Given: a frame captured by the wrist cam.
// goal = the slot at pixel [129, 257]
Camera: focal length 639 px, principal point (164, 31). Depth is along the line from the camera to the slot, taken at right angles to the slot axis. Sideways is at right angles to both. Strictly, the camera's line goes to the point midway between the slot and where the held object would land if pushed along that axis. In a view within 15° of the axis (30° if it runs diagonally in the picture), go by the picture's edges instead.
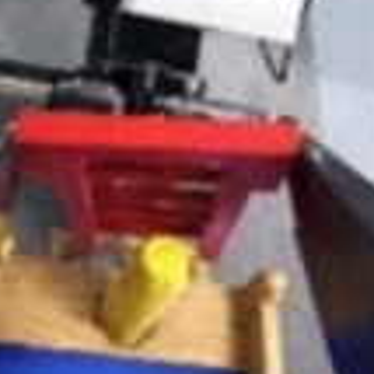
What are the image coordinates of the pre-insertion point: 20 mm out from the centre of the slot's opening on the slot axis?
(142, 235)
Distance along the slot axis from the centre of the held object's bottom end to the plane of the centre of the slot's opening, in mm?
Unclear from this far: probably 23 to 49 mm. A closer look would settle it.
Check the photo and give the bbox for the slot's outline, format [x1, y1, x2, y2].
[62, 236, 193, 279]
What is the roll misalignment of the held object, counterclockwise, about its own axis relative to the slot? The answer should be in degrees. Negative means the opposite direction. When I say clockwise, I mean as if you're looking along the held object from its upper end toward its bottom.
2
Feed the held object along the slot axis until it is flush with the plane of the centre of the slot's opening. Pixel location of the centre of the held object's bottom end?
(129, 279)
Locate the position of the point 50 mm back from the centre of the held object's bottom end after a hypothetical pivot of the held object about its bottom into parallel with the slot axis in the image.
(191, 182)
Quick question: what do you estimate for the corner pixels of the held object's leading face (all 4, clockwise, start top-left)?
(83, 241), (212, 247), (212, 262), (81, 256)
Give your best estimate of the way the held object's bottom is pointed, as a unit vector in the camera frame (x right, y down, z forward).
[-0.04, 0.53, 0.85]
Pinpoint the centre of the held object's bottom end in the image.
(147, 251)
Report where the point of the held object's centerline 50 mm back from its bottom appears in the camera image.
(151, 207)
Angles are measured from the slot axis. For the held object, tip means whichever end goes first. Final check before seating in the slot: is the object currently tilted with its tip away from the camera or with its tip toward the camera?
It is tilted with its tip 15° away from the camera.
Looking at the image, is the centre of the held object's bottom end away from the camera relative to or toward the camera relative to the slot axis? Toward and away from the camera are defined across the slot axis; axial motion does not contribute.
toward
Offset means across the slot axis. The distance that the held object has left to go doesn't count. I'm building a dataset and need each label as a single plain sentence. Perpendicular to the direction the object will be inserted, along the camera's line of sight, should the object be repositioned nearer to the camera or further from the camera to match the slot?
It should be repositioned further from the camera.
